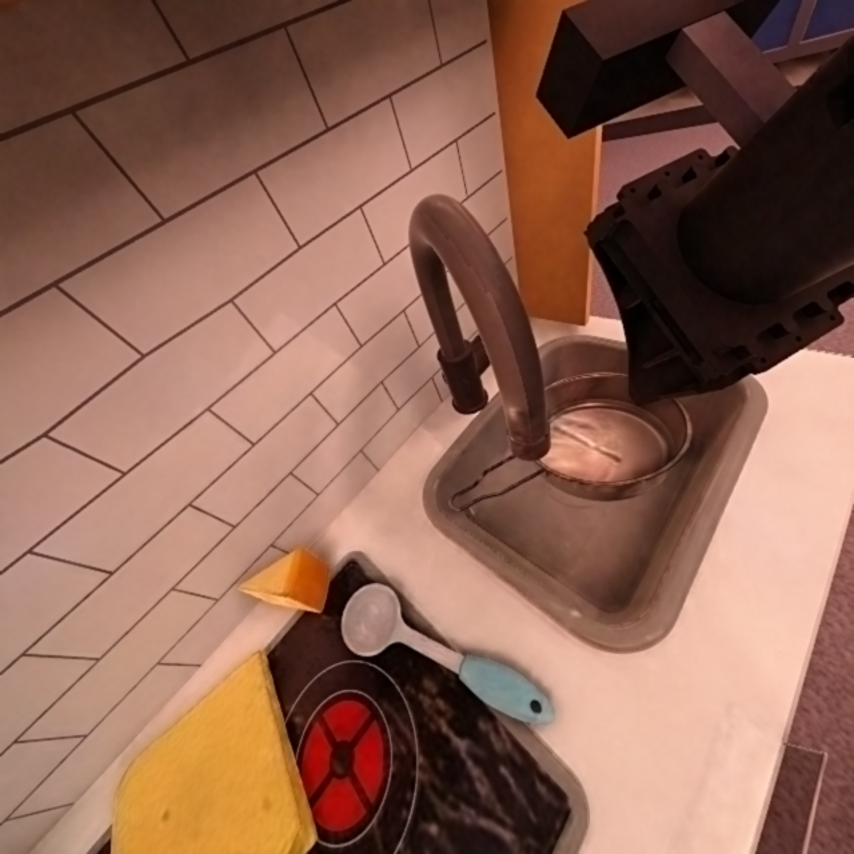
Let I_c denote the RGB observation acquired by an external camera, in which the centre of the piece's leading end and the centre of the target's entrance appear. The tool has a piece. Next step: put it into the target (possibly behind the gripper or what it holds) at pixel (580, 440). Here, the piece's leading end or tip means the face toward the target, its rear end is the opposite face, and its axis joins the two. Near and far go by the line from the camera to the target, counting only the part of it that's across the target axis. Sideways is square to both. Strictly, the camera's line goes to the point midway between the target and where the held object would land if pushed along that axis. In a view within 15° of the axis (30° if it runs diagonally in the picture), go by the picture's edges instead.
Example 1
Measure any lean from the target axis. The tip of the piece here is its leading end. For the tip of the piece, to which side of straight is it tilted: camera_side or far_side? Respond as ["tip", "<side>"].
["tip", "camera_side"]
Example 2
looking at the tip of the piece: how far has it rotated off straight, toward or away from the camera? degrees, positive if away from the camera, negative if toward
-4°
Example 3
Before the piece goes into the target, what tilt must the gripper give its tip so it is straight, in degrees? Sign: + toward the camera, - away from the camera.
-4°
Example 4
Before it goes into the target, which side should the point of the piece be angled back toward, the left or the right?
It should be angled back toward the left.
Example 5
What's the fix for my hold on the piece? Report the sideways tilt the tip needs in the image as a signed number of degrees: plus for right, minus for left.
-3°
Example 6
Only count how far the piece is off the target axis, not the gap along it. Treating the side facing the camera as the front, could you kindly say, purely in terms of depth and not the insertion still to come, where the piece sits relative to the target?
In front of it
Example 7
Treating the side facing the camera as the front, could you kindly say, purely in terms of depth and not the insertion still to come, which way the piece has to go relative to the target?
Toward the back
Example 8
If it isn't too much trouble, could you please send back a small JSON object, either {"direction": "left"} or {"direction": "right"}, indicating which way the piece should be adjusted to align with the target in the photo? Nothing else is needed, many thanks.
{"direction": "left"}
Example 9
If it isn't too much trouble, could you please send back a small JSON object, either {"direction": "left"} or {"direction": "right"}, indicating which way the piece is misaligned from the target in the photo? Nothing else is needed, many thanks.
{"direction": "right"}
